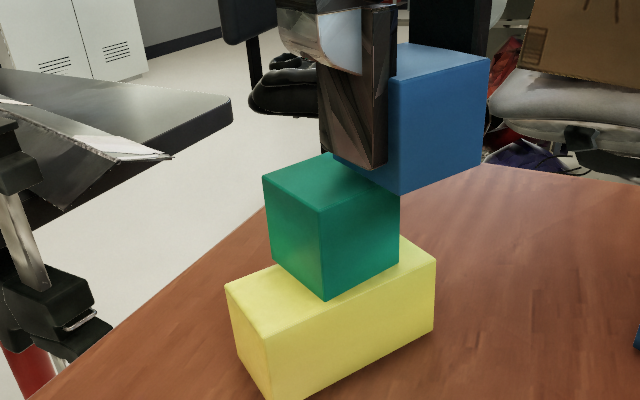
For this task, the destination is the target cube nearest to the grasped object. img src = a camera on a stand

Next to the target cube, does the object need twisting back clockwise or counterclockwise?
counterclockwise
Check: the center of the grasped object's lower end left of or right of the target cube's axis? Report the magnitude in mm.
right, 21 mm
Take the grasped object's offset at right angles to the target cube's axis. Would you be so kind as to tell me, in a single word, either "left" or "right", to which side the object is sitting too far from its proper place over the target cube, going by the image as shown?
right
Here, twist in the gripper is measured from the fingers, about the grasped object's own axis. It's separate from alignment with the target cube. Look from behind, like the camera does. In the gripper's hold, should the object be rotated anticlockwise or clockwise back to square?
It should be rotated anticlockwise by 6 degrees.
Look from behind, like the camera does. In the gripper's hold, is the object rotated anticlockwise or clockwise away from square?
It's rotated clockwise by 6 degrees.
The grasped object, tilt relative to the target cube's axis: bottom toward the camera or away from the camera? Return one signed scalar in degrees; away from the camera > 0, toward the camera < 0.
0
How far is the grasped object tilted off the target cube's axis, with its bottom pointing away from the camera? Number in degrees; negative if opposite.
0
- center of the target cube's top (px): (329, 175)
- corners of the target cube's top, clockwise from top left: (259, 174), (338, 147), (402, 175), (318, 211)
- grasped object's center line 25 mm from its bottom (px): (405, 73)
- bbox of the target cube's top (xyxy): [259, 147, 402, 211]
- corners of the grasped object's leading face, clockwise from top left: (332, 159), (408, 134), (481, 165), (398, 198)
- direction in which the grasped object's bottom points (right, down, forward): [0.07, 0.87, 0.49]
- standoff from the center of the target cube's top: 3 mm
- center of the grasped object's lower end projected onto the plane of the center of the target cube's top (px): (403, 171)
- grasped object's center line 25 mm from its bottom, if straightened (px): (406, 73)
